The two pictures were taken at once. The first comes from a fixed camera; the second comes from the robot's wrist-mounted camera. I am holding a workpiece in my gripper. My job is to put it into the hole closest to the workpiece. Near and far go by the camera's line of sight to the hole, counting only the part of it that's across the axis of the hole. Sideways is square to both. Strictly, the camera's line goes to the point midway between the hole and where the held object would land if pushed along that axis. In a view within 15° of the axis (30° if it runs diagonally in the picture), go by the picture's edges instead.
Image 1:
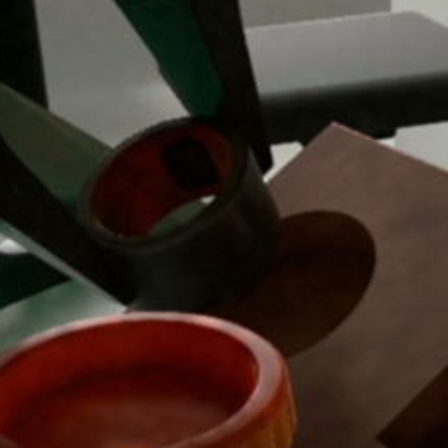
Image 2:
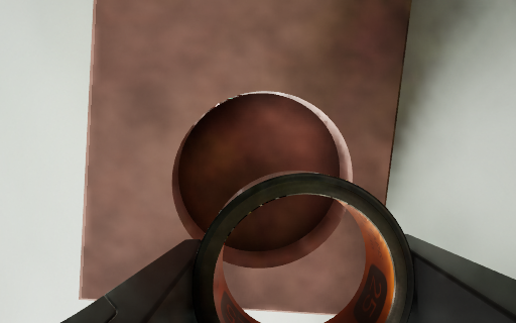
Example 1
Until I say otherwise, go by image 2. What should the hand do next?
Swing the workpiece's tail end 3° right and 7° toward the bottom of the picture, pivoting on its leading end. Move the workpiece 7.2 mm left and 18.1 mm toward the top of the picture. Then guide it straight in.
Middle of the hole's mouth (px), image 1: (282, 284)
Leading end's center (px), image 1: (198, 249)
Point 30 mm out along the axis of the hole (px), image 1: (228, 202)
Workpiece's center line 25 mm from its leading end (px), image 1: (160, 181)
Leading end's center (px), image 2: (294, 258)
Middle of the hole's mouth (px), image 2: (263, 181)
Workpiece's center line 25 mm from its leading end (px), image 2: (305, 284)
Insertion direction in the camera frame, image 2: [-0.06, -0.12, 0.99]
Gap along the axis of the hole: 13.4 mm
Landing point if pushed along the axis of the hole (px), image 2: (287, 243)
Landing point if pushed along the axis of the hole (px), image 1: (221, 283)
